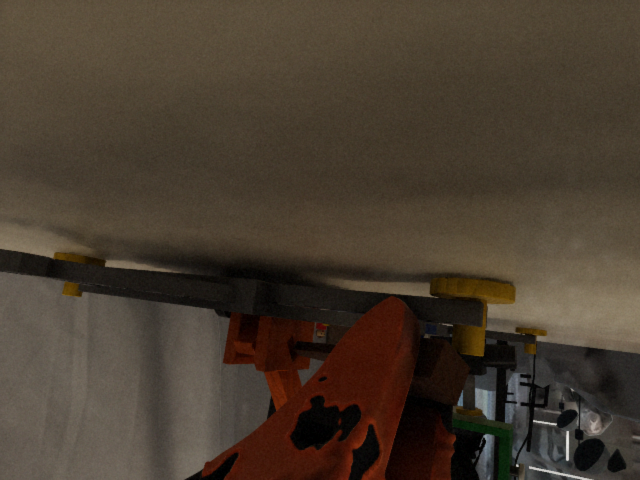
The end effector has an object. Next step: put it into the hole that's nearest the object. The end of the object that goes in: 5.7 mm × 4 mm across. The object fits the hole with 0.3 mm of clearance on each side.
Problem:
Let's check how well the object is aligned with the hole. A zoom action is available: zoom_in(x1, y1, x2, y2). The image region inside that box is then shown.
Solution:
zoom_in(270, 270, 370, 370)
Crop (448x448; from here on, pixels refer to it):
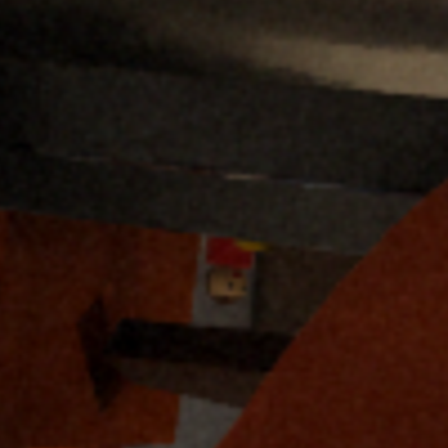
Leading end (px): (127, 350)
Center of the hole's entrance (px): (105, 349)
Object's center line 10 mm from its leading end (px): (194, 361)
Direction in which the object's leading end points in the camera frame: [-0.61, 0.10, 0.78]
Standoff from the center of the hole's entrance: 2.2 mm
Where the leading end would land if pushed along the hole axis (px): (106, 347)

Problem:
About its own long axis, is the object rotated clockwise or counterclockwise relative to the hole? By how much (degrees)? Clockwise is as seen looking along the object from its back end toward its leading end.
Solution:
Unclear from this view: somewhere between 11° counterclockwise and 42° counterclockwise. I'd look again from closer, or from another side.

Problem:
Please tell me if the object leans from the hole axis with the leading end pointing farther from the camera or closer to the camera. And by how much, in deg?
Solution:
23° farther

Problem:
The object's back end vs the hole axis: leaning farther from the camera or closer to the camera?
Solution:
Closer

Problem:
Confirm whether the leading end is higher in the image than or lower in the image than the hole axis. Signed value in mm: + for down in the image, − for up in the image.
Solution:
-0.2

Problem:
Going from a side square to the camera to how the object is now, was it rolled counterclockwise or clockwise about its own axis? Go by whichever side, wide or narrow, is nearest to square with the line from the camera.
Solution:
Clockwise
